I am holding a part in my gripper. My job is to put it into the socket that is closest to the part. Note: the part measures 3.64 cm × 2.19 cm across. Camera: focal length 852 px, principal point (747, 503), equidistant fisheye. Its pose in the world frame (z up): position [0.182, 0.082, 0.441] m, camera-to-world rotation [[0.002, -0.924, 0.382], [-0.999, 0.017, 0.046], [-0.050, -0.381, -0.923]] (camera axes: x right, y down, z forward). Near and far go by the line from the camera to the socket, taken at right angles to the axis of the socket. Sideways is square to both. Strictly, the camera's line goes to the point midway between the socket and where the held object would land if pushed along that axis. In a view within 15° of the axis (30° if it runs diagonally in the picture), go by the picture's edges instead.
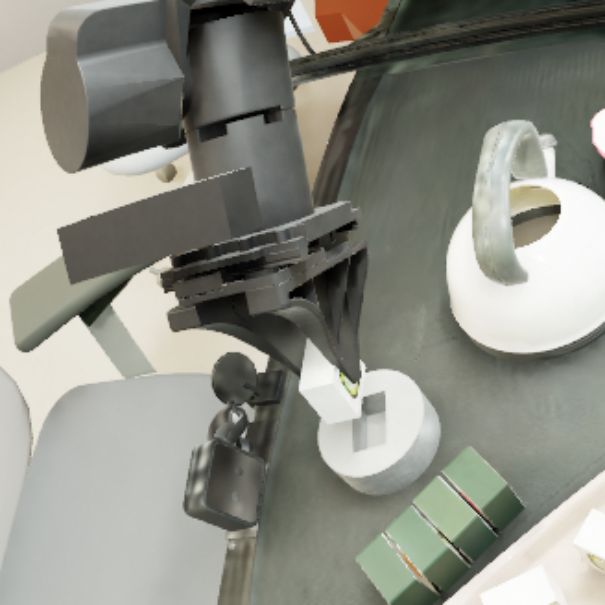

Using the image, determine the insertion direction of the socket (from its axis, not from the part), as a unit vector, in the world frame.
[0.00, 0.00, -1.00]
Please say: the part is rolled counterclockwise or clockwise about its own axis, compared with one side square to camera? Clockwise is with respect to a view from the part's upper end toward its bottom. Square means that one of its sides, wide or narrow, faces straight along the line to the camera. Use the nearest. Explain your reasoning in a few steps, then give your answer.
Across its bottom, its midline runs from (331, 399) to (363, 391)
Square to the camera, that would run from (333, 407) to (360, 384)
So it's rolled about 35° clockwise
Answer: clockwise
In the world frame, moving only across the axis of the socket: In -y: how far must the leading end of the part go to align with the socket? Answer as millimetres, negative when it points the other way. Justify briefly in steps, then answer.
Move down in the image ≈ 0.4 mm, along [-0.74, 0.68, 0.00]
Move away from the camera ≈ -0.4 mm, along [0.68, 0.74, 0.00]
y: 0.4 × 0.68 + -0.4 × 0.74 = 0.0 mm
Answer: 0.0
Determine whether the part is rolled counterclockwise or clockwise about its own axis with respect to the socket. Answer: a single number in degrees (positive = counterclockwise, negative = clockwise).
-4
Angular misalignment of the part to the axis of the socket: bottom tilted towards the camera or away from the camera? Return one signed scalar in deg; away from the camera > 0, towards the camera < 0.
-3
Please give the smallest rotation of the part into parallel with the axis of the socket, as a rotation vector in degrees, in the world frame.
[0, -4, 0]
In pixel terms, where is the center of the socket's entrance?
(369, 421)
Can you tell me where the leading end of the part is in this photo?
(347, 395)
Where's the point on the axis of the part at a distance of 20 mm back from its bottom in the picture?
(332, 376)
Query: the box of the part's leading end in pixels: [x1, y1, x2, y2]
[328, 366, 365, 425]
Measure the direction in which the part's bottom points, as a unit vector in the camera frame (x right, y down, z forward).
[0.05, 0.44, 0.90]
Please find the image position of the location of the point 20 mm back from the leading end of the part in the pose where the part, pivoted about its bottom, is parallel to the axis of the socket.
(331, 378)
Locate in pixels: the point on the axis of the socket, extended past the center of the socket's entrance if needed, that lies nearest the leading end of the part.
(346, 396)
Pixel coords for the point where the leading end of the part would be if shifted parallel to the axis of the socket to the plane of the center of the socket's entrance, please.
(369, 420)
